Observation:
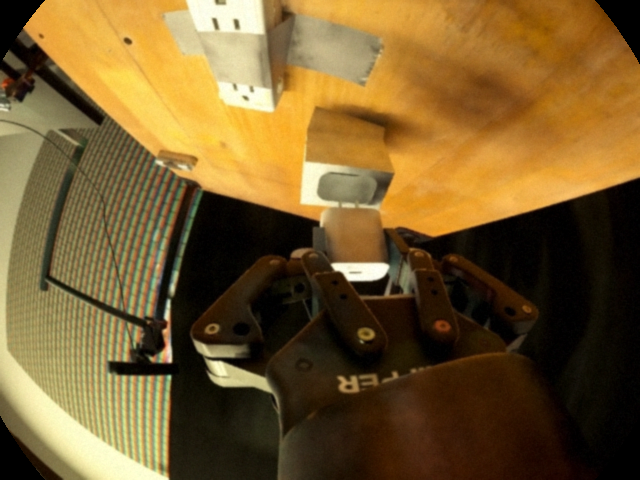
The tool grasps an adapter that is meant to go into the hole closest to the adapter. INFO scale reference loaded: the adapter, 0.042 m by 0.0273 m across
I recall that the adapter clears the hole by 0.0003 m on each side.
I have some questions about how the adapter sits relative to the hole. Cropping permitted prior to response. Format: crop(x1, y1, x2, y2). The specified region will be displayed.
crop(240, 150, 400, 310)
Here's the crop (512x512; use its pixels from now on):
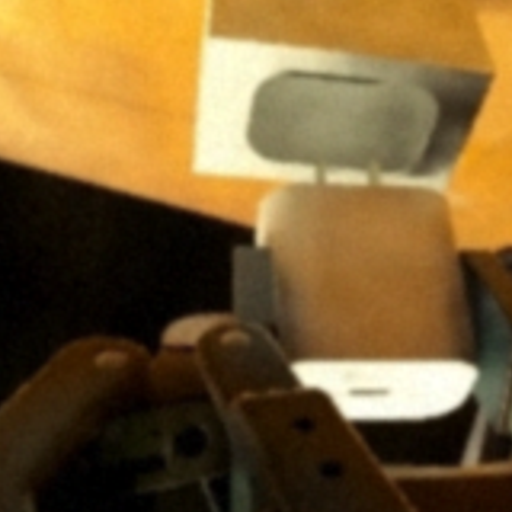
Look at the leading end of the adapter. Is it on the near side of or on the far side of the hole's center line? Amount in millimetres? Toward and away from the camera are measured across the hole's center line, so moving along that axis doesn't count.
Far side, 9.2 mm
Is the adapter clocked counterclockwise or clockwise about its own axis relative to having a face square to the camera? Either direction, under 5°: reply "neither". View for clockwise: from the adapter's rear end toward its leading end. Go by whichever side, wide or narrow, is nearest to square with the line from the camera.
Clockwise
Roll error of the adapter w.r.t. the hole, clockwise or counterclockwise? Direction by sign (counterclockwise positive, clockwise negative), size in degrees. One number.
4
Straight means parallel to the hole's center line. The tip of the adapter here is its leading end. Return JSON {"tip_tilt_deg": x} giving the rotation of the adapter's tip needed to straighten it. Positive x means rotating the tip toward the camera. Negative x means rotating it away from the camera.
{"tip_tilt_deg": -5}
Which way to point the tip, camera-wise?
Away from the camera.
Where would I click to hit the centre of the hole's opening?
x=341, y=124
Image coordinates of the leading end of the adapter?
x=345, y=165
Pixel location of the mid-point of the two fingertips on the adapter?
x=359, y=287
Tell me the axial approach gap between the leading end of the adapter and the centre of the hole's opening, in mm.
4.1 mm
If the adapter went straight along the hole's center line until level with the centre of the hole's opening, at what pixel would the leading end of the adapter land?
x=344, y=153
